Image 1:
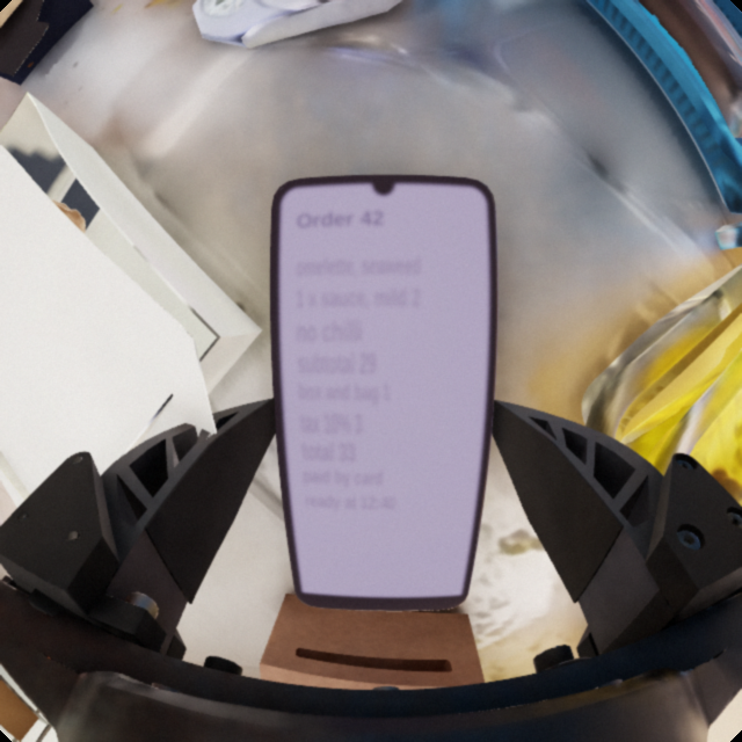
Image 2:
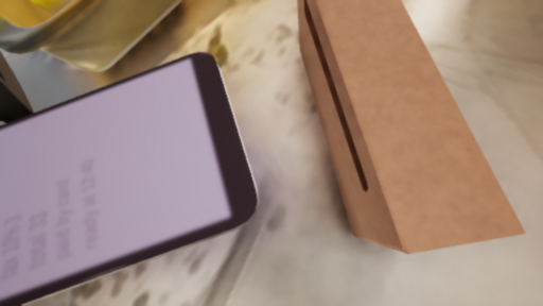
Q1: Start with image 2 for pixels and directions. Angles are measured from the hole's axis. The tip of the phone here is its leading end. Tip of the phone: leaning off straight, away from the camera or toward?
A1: Away

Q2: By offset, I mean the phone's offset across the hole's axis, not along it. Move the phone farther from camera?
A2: No

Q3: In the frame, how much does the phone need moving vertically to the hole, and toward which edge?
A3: 5.2 mm, toward the top edge

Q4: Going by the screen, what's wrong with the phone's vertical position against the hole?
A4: It's low

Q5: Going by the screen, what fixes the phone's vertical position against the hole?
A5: Bring it higher

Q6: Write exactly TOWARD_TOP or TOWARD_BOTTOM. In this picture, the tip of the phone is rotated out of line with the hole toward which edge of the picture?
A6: TOWARD_TOP

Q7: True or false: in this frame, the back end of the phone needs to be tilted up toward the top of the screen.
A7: True
